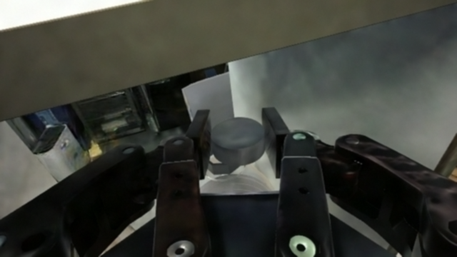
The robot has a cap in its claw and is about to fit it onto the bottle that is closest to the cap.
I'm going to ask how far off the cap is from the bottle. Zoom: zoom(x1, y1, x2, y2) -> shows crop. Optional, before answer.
zoom(180, 90, 300, 210)
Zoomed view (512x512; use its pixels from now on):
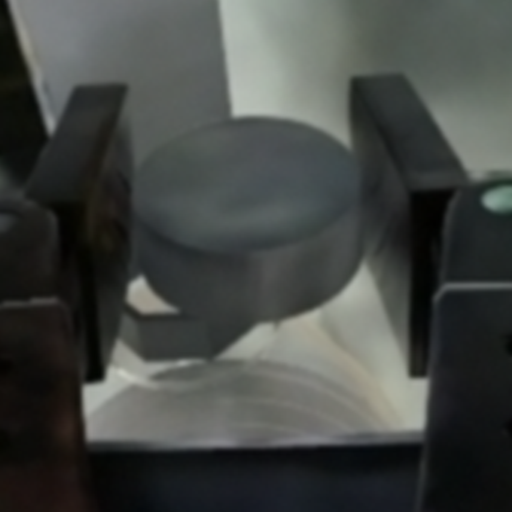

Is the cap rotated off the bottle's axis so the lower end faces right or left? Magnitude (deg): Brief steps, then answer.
Lower end at (251, 249)
10 mm back along its center line: (245, 184)
If it were straight, that would be at (243, 190)
The difference has a component of 3.0 px right
At about 8.41 px/mm, that's 3.0 / 8.41 = 0.4 mm
Its top leans asin(0.4 / 10) = 2° that way, so its lower end points left
So: left, 2°

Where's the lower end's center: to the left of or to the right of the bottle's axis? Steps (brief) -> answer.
Lower end at (251, 249), bottle at (177, 258)
Gap along the axis ≈ 3.5 mm
Pushed straight on, it lands at (253, 269)
Its miss has a component of 73.9 px right
Scale that way ≈ 7.85 px/mm
Offset = 73.9 / 7.85 = 9.4 mm
So: right

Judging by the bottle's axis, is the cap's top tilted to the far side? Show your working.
If it were straight, the cap would be seen about 45° from end-on
It's seen about 51° from end-on
Its top leans 51 - 45 = 6° to the far side, so its lower end points to the near side
So: yes

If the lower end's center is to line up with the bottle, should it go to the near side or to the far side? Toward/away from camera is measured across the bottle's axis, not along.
far side

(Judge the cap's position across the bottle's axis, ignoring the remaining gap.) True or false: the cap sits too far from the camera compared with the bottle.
False
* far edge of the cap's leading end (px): (237, 185)
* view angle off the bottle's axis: 45°
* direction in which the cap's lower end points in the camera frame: [0.09, 0.82, 0.57]
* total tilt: 7°
